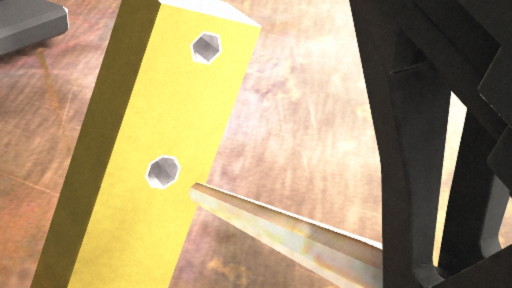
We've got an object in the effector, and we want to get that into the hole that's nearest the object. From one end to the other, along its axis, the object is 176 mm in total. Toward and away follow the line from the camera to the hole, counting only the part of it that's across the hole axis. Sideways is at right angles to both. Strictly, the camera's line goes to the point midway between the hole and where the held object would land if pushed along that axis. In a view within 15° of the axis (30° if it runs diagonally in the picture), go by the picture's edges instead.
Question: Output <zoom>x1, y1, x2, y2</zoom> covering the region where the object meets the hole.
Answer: <zoom>110, 120, 260, 270</zoom>
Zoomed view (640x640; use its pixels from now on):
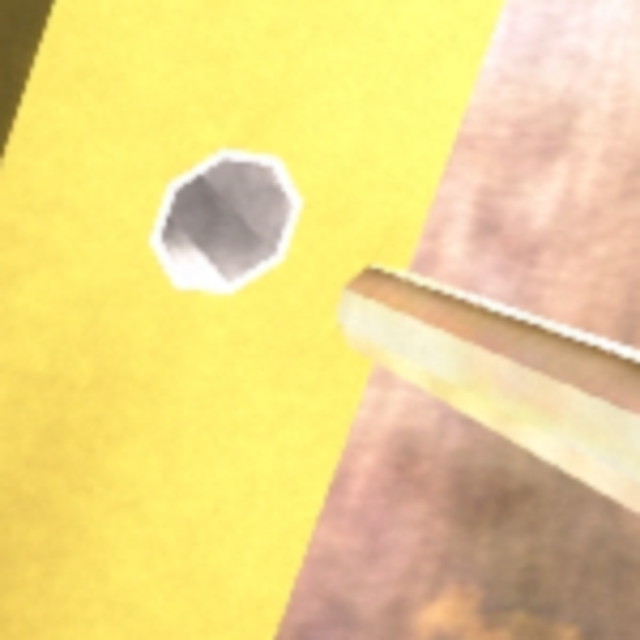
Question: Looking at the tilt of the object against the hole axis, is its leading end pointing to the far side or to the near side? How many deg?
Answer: far side, 4°
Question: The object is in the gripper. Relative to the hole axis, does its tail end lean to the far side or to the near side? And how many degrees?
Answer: near side, 4°
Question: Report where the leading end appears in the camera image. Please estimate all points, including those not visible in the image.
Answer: (373, 308)
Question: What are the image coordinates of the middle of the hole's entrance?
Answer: (226, 222)
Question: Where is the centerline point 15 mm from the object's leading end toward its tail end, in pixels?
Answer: (501, 365)
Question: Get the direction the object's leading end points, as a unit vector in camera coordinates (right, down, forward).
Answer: [-0.58, -0.20, 0.79]
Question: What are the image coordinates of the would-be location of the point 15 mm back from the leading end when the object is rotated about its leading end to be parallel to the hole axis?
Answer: (474, 415)
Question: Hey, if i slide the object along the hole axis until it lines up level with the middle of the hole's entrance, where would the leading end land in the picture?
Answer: (267, 195)
